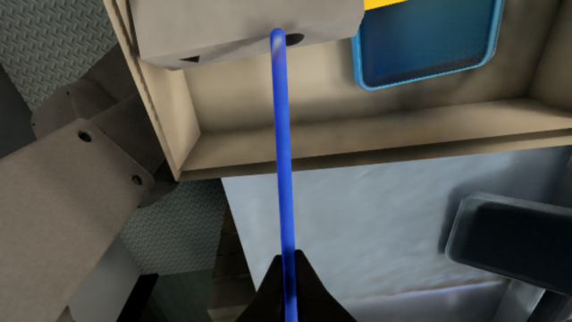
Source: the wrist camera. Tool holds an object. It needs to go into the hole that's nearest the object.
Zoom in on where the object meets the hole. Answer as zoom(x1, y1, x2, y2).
zoom(200, 0, 370, 170)
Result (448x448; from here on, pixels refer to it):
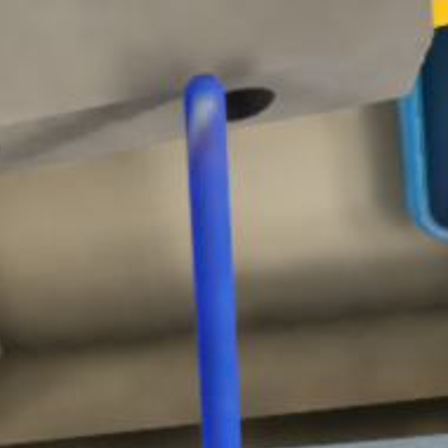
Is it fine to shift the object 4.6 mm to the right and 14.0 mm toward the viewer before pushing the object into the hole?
No. That move goes the wrong way. Tilt the object's rear end 5° to the right, pivoting on its leading end. Shift the object 4.6 mm to the right and 14.0 mm away from the viewer. Then slide it straight in.
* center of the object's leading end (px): (203, 77)
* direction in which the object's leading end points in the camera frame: [-0.05, -0.99, -0.14]
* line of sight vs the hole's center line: 71°
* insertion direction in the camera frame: [-0.14, -0.98, -0.11]
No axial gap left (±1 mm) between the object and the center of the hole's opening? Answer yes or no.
yes
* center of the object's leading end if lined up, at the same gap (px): (238, 107)
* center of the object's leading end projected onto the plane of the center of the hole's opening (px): (202, 76)
